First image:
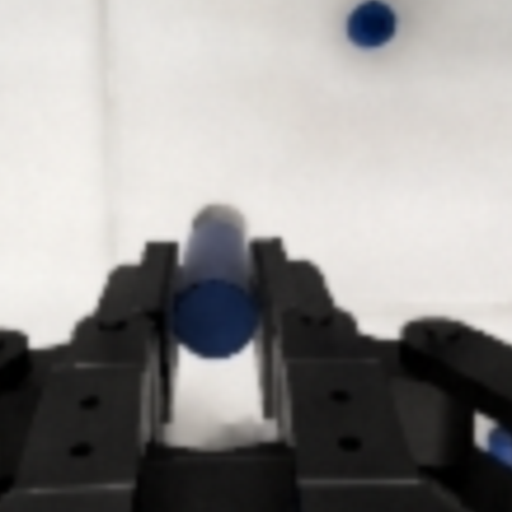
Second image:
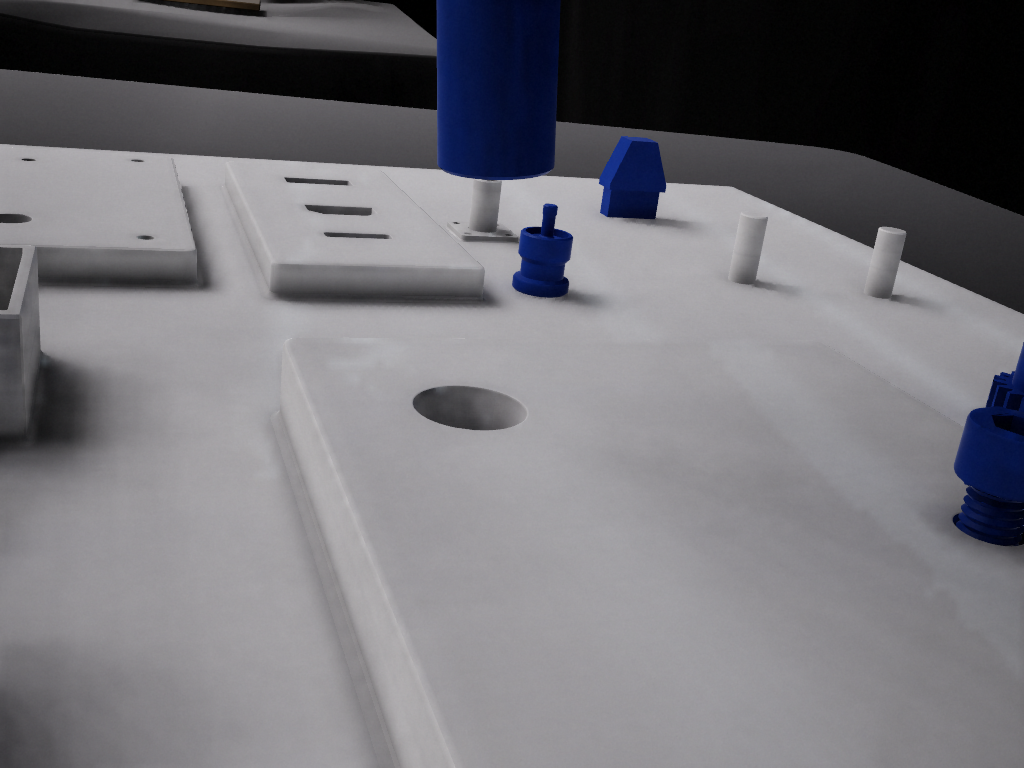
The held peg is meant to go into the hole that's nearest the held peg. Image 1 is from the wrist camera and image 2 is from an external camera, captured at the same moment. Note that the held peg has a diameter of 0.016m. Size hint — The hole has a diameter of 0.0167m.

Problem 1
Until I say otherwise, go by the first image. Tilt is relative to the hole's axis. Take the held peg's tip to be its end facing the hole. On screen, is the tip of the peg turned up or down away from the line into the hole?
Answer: up
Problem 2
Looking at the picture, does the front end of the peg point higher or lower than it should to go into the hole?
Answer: higher
